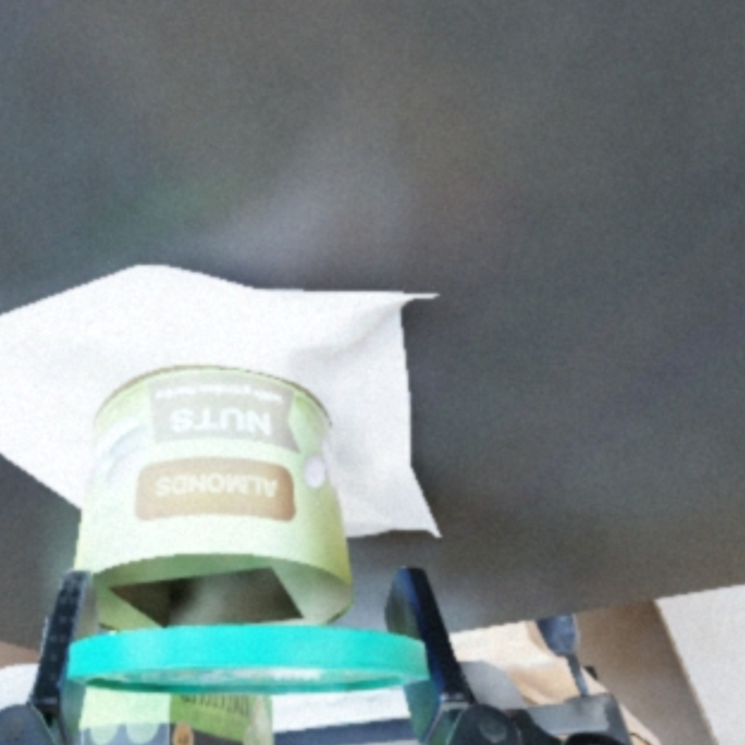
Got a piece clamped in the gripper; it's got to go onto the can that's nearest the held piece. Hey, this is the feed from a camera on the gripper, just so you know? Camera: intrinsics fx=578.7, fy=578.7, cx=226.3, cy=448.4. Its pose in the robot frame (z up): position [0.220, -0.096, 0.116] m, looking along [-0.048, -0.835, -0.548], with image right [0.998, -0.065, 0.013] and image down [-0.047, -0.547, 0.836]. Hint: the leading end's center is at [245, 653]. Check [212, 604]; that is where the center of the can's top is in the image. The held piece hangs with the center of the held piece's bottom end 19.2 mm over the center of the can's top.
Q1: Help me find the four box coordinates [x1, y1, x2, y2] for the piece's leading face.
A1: [66, 624, 425, 669]
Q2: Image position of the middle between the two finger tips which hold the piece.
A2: [242, 560]
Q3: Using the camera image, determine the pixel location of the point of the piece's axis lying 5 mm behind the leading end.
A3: [245, 674]
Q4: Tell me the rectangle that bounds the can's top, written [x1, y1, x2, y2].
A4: [71, 549, 352, 641]
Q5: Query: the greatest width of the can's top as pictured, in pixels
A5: 281 px
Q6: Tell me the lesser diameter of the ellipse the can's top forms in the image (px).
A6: 92 px
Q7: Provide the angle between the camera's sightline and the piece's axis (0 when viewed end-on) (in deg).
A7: 83°
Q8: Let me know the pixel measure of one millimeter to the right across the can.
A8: 3.3
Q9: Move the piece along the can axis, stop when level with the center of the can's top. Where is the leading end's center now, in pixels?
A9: [242, 580]
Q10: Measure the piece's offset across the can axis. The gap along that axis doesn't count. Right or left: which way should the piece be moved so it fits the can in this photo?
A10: left
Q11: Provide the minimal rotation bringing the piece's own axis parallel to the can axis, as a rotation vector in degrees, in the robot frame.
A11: [-7, 1, 0]
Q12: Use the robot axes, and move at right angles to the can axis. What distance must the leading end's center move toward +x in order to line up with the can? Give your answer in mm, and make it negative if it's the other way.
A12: -9.8
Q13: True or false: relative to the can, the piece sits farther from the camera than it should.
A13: False
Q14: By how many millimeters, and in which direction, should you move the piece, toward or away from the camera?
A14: 19.8 mm away from the camera
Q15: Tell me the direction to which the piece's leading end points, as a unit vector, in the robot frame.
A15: [0.02, 0.12, -0.99]
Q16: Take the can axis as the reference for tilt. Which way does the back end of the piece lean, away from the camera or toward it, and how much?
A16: Away from the camera, 7 degrees.
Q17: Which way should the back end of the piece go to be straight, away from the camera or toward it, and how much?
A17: Toward the camera, 7 degrees.
